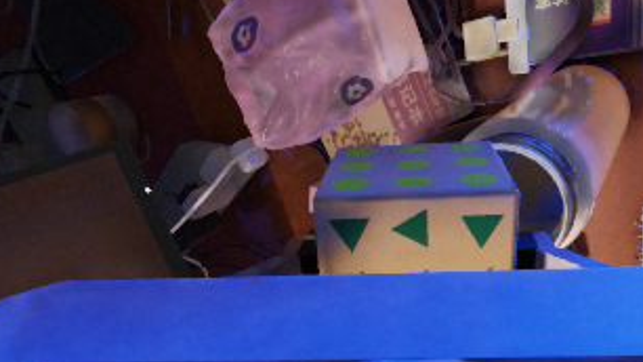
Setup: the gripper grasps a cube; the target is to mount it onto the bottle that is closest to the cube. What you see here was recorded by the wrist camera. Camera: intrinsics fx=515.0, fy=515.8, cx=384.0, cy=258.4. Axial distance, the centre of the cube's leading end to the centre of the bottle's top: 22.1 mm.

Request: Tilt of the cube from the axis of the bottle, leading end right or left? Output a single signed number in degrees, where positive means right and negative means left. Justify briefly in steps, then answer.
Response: Leading end at (415, 215)
30 mm back along its center line: (416, 247)
If it were straight, that would be at (379, 246)
The difference has a component of 33.6 px right
At about 2.67 px/mm, that's 33.6 / 2.67 = 12.6 mm
Its back end leans asin(12.6 / 30) = 25° that way, so its leading end points left
So: -25
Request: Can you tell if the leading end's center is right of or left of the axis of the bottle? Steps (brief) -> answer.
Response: Leading end at (415, 215), bottle at (500, 210)
Gap along the axis ≈ 22.1 mm
Pushed straight on, it lands at (436, 196)
Its miss has a component of 64.7 px left
Scale that way ≈ 2.32 px/mm
Offset = 64.7 / 2.32 = 27.9 mm
So: left
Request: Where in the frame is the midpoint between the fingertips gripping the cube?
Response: (416, 253)
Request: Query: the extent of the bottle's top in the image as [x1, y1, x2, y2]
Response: [438, 145, 569, 270]
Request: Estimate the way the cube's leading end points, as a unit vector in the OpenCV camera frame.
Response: [0.05, -0.44, 0.90]
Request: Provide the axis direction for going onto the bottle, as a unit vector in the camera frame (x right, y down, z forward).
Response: [0.46, -0.43, 0.78]
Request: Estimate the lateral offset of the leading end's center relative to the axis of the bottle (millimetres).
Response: 27.9 mm
